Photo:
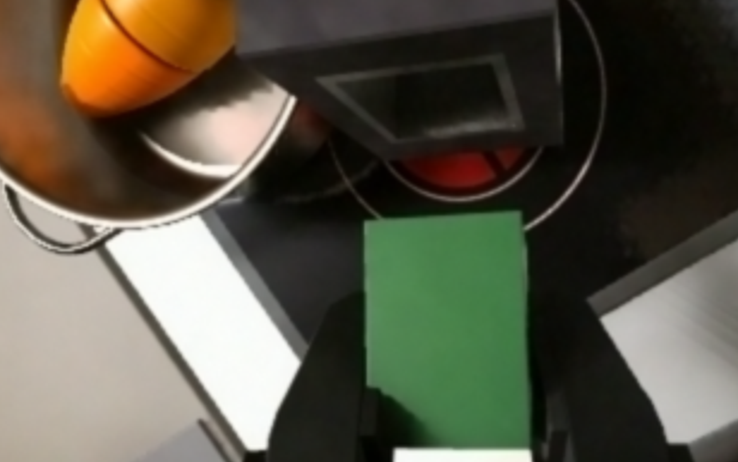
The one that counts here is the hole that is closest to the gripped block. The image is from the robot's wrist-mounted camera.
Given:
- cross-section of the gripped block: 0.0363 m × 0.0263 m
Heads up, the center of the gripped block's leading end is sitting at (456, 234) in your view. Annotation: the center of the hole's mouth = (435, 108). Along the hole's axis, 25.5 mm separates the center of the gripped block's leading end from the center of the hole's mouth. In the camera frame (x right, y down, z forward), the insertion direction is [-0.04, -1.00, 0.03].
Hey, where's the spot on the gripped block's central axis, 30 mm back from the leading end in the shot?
(460, 390)
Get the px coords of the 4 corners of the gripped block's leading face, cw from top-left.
(364, 219), (521, 210), (526, 246), (410, 252)
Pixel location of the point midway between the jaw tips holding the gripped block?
(457, 327)
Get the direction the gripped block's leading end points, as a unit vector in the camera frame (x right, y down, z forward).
[-0.02, -0.99, 0.11]
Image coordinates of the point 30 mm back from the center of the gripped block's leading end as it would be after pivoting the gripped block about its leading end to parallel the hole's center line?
(462, 389)
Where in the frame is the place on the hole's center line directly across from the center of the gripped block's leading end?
(440, 235)
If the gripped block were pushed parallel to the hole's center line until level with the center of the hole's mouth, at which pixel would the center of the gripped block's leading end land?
(451, 106)
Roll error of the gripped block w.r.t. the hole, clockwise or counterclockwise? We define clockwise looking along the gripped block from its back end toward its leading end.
Clockwise
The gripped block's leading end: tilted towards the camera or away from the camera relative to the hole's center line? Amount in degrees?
Away, 5°
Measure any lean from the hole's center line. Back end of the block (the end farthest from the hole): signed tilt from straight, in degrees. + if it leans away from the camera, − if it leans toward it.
-5°
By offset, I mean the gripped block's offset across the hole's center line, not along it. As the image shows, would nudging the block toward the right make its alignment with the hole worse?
Yes
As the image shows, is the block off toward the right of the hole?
Yes
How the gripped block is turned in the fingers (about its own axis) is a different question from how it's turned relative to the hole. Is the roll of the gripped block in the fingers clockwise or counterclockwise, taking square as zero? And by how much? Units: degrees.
Counterclockwise, 8°
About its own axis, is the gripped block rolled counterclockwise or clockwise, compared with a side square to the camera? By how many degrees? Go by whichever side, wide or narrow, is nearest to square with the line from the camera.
Counterclockwise, 8°
